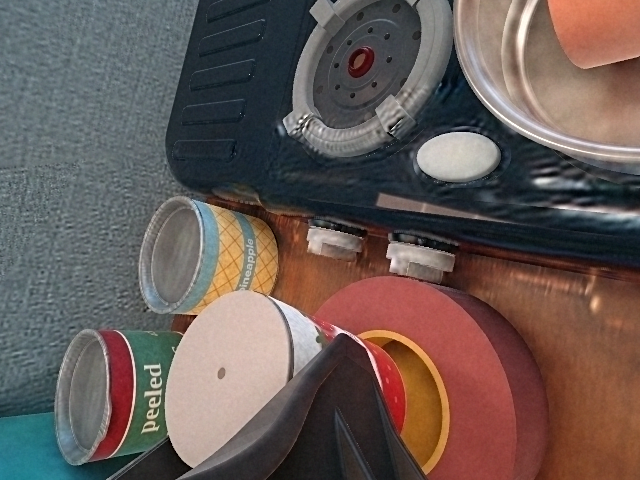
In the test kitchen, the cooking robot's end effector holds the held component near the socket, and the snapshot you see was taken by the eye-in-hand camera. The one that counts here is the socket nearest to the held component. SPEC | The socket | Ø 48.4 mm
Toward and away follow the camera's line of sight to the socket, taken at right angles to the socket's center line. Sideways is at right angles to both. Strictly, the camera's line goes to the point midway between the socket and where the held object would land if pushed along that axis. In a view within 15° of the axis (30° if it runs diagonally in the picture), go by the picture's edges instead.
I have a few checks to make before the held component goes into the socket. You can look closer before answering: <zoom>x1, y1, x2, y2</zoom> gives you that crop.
<zoom>160, 120, 520, 480</zoom>
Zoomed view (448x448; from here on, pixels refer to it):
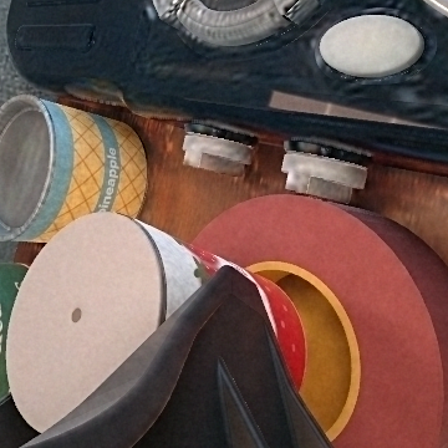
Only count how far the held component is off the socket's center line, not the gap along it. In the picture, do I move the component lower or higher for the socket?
Move it lower in the picture.
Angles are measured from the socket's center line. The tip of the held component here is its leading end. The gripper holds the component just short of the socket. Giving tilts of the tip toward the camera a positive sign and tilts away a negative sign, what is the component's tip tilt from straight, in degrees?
-6.7°
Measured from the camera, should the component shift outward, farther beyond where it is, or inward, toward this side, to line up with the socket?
Inward
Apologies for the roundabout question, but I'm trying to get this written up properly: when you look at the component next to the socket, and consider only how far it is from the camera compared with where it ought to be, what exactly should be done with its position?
Move it closer to the camera
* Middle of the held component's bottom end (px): (236, 353)
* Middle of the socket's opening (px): (274, 353)
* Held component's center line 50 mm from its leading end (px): (114, 324)
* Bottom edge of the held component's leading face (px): (243, 443)
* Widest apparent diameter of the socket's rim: 179 px
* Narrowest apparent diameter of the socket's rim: 137 px
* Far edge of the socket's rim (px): (212, 364)
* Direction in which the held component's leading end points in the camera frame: [0.58, 0.40, 0.71]
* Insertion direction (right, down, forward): [0.65, 0.18, 0.74]
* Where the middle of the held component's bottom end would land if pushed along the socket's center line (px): (258, 349)
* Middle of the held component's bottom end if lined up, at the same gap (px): (252, 358)
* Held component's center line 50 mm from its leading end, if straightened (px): (97, 377)
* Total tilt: 13.3°
